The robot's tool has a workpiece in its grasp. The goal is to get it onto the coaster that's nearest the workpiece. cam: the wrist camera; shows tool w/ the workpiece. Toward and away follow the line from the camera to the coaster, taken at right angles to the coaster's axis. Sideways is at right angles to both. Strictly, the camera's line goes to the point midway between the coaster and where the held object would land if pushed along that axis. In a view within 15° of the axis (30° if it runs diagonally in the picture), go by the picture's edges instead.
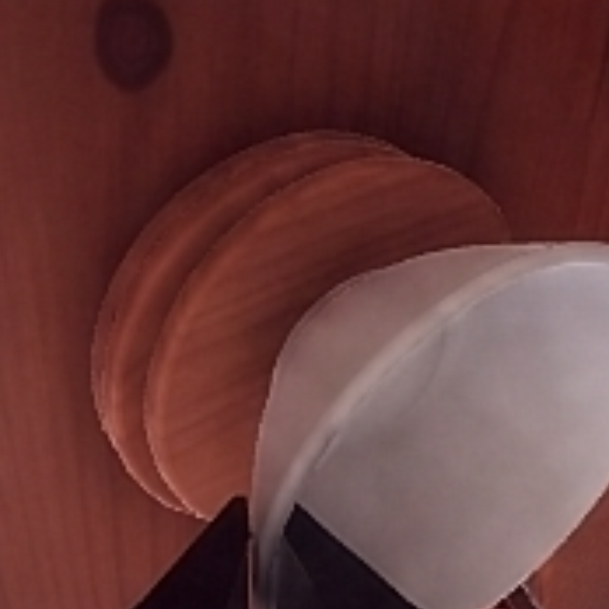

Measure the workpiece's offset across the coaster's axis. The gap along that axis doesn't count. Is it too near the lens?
Yes
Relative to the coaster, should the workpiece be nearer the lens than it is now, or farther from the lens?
Farther
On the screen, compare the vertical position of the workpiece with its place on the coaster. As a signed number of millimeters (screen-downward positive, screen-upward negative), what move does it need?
+2.1 mm
